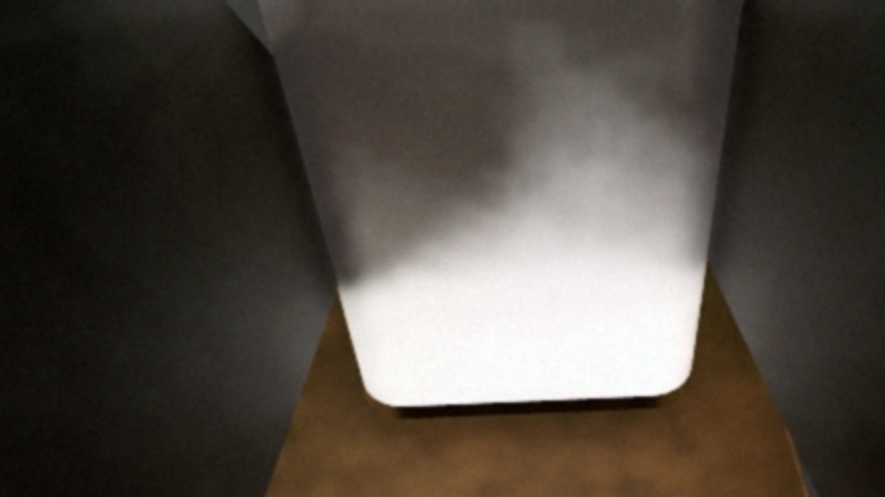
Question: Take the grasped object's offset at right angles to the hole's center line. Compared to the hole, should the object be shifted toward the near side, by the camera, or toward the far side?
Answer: Toward the far side, 2.7 mm.

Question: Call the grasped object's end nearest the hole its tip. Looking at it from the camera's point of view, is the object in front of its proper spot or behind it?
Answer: front
